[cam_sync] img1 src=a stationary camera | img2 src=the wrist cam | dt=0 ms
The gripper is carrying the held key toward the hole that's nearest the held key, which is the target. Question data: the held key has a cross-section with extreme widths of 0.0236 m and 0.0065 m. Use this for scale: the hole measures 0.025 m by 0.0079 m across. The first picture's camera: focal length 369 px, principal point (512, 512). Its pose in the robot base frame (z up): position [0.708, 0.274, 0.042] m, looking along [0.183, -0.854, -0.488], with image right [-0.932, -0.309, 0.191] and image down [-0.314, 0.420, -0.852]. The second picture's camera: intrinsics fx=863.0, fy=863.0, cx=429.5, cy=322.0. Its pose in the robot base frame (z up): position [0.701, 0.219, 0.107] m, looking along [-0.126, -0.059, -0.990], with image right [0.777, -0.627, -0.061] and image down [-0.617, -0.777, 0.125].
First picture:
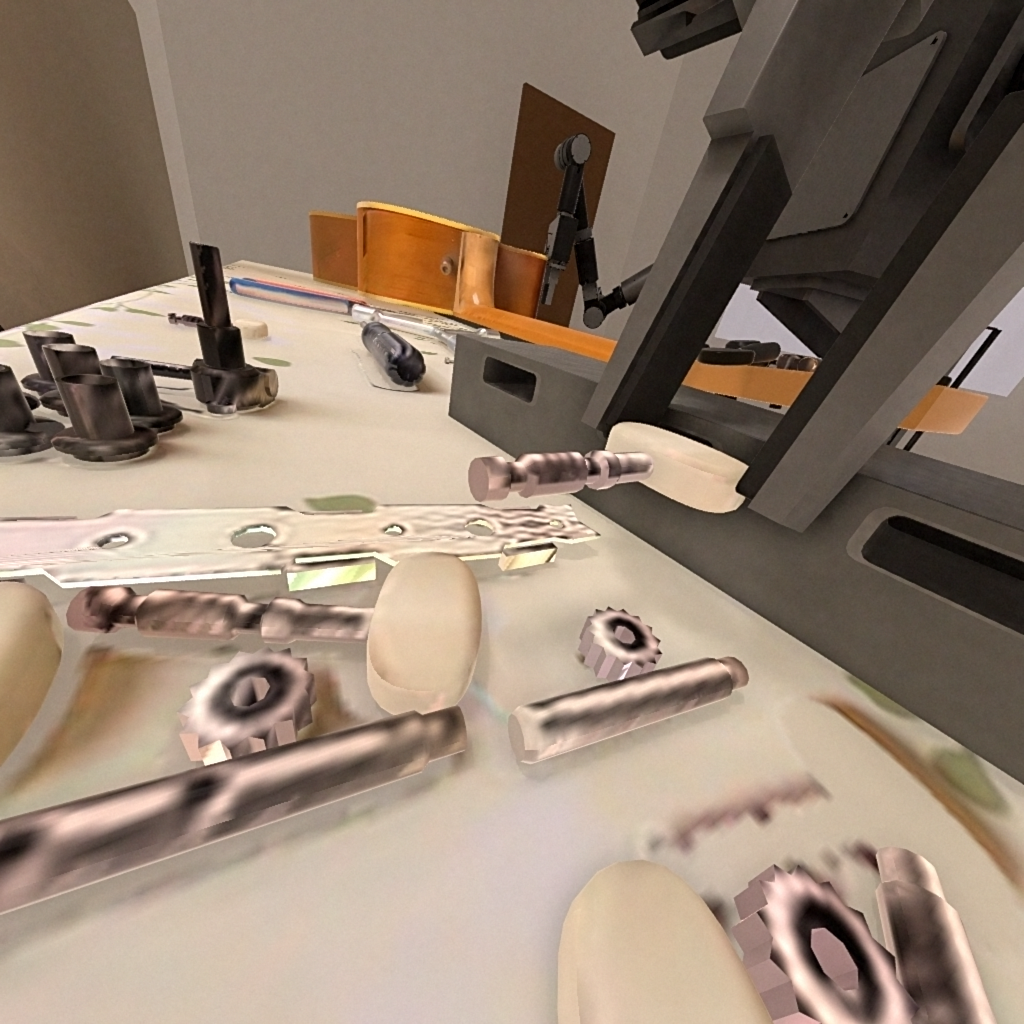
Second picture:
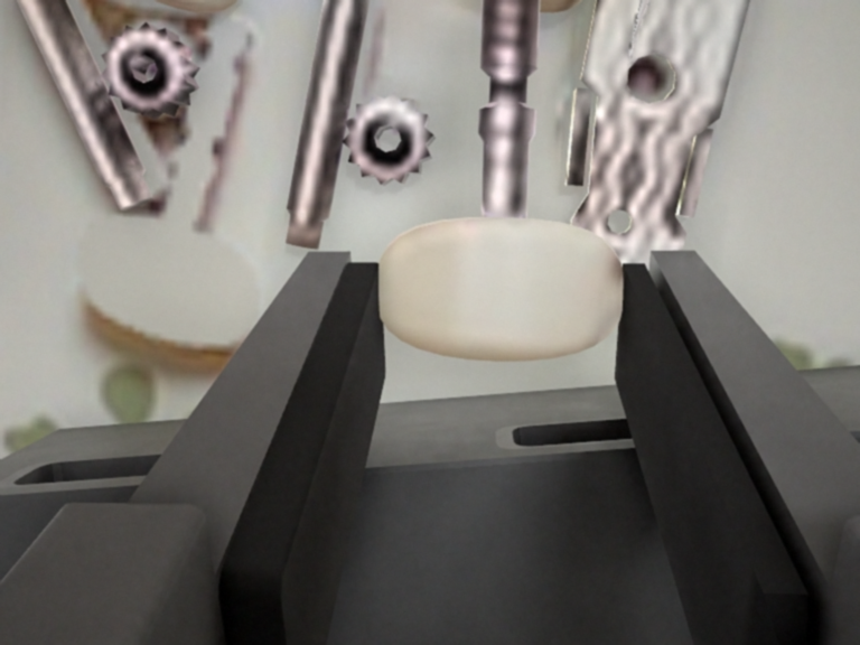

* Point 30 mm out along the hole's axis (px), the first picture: (549, 450)
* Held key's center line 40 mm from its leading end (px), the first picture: (492, 478)
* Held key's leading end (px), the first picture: (695, 460)
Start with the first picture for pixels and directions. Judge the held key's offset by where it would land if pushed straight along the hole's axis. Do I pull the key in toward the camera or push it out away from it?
Push it out away from the camera, 12.7 mm.
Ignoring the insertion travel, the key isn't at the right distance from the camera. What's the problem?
It's too close to the camera.
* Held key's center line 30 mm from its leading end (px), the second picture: (505, 38)
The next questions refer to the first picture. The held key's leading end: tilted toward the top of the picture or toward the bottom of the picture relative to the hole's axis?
Down
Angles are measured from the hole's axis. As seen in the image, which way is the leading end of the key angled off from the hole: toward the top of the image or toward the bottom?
bottom
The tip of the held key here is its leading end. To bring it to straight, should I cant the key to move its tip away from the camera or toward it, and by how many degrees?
Tip away from the camera, 6°
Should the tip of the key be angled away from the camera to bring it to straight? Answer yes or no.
yes
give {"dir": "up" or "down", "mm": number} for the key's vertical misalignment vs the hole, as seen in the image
{"dir": "down", "mm": 4.9}
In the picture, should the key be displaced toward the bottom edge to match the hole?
No
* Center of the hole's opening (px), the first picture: (651, 439)
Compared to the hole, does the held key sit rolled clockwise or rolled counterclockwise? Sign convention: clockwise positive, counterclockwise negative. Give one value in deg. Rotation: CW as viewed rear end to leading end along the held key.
-1
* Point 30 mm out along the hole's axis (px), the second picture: (619, 120)
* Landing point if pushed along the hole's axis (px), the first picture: (716, 456)
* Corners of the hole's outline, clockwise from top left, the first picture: (611, 403), (716, 443), (698, 482), (600, 436)
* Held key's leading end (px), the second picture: (497, 358)
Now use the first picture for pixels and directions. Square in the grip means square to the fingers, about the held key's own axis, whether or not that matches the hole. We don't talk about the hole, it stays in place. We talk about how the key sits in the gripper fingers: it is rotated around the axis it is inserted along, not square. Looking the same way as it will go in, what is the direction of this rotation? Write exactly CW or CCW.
CCW
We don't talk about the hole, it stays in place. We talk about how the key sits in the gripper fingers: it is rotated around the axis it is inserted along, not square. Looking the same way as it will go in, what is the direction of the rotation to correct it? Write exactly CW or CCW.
CW
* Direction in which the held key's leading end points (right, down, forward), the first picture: [0.84, -0.13, 0.53]
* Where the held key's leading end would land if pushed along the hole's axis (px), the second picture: (504, 442)
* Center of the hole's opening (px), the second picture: (638, 427)
